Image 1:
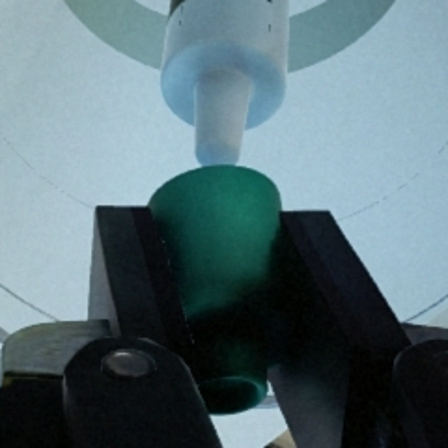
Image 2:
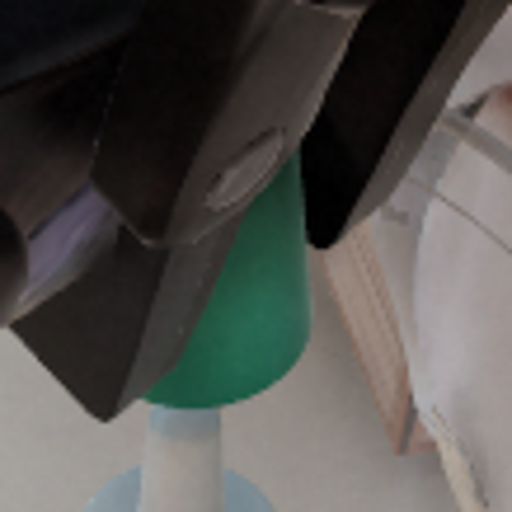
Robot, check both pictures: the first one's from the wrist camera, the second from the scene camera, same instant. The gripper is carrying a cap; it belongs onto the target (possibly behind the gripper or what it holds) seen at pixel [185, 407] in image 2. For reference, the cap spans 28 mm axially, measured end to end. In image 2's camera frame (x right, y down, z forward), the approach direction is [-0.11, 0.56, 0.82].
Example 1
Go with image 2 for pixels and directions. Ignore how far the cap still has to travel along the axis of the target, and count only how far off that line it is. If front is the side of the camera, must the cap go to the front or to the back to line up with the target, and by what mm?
To the back, 1 mm.
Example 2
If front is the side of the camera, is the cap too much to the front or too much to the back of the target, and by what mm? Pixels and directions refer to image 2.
Too much to the front, 1 mm.
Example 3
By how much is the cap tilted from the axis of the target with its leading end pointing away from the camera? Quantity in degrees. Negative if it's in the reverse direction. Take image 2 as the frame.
-1
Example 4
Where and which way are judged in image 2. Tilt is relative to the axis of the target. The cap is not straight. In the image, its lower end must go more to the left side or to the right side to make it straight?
left
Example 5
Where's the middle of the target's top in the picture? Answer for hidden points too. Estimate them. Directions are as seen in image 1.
[216, 162]
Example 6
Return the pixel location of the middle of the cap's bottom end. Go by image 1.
[211, 202]
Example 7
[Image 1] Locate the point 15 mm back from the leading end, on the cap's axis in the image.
[218, 303]
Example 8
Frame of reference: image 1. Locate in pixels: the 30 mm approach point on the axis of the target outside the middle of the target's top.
[205, 335]
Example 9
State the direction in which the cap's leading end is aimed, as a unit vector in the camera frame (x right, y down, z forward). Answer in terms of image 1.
[0.04, -0.77, 0.63]
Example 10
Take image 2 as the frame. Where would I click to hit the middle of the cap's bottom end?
[205, 330]
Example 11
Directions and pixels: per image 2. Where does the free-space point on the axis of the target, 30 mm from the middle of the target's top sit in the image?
[194, 96]
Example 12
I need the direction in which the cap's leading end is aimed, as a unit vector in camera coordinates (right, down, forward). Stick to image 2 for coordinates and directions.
[0.09, 0.58, 0.81]
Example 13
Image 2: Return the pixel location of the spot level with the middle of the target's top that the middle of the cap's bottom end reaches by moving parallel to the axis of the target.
[202, 414]
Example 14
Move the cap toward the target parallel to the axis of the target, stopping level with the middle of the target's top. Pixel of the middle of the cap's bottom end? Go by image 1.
[214, 154]
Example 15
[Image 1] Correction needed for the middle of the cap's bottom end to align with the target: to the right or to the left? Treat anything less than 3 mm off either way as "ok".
ok
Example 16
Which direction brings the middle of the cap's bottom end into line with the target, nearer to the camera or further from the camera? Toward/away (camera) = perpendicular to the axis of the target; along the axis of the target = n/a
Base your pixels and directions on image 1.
Further
